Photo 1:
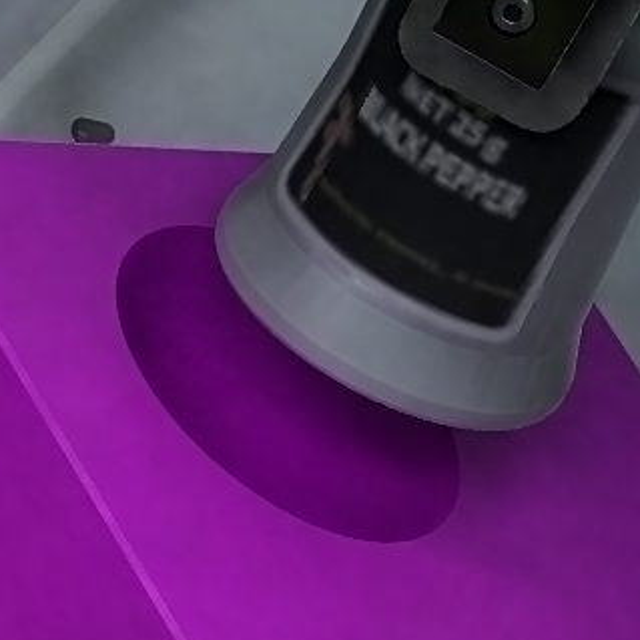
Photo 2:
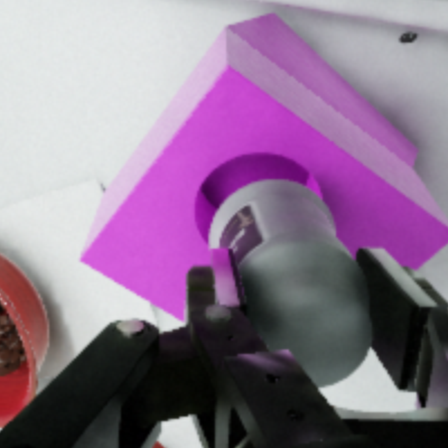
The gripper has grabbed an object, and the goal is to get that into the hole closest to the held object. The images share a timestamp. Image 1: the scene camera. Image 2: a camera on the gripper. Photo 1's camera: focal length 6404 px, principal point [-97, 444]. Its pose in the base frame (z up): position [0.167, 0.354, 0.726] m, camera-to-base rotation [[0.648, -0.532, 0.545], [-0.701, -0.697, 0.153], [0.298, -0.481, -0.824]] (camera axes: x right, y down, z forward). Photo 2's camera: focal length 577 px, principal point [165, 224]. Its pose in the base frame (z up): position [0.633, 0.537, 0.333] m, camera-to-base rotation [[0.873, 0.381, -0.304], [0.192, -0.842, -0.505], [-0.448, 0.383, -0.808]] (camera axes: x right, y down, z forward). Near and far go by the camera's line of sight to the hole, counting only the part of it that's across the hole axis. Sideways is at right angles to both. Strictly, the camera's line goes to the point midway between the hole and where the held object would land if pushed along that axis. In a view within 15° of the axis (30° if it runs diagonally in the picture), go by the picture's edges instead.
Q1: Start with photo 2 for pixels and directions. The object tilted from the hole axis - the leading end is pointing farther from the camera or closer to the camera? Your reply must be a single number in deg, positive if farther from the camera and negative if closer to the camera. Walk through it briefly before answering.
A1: Leading end at [271, 237]
50 mm back along its center line: [299, 304]
If it were straight, that would be at [285, 332]
The difference has a component of 23.4 px closer to the camera
At about 2.81 px/mm, that's 23.4 / 2.81 = 8.3 mm
Its rear end leans asin(8.3 / 50) = 10° that way, so its leading end points farther from the camera
Final answer: +10
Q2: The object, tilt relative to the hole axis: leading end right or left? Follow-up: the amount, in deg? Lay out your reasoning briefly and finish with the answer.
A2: Leading end at [271, 237]
50 mm back along its center line: [299, 304]
If it were straight, that would be at [285, 332]
The difference has a component of 17.1 px right
At about 3.68 px/mm, that's 17.1 / 3.68 = 4.6 mm
Its rear end leans asin(4.6 / 50) = 5° that way, so its leading end points left
Final answer: 5° left
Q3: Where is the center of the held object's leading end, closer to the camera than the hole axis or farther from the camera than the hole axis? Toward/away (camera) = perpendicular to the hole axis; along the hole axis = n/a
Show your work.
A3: Photo 2: leading end at [271, 237], hole at [257, 211]
Photo 1: leading end at [387, 312], hole at [289, 381]
Let g be the gap along the axis, d the offset away from photo 2's camera, and s the offset to the right in photo 2
s ≈ 3.4 mm
In photo 2 it looks 9.9 mm out along the axis: 0.49 g + 0.87 d - 0.01 s = 9.9
In photo 1 it looks 13.1 mm out along the axis: 0.86 g + 0.13 d + 0.49 s = 13.1
Solving: g = 12.6 mm, d = 4.3 mm
Final answer: farther
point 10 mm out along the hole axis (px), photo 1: [339, 323]
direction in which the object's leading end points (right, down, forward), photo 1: [-0.40, 0.77, 0.49]
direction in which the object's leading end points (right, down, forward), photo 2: [0.02, -0.34, 0.94]
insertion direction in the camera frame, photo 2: [0.08, -0.51, 0.86]
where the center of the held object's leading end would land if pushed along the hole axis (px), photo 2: [268, 220]
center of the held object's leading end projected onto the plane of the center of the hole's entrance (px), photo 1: [324, 385]
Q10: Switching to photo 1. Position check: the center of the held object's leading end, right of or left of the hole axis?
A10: right
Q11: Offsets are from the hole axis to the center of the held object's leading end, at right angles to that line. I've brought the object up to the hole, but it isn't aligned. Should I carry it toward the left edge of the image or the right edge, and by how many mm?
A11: The left edge, 3.2 mm
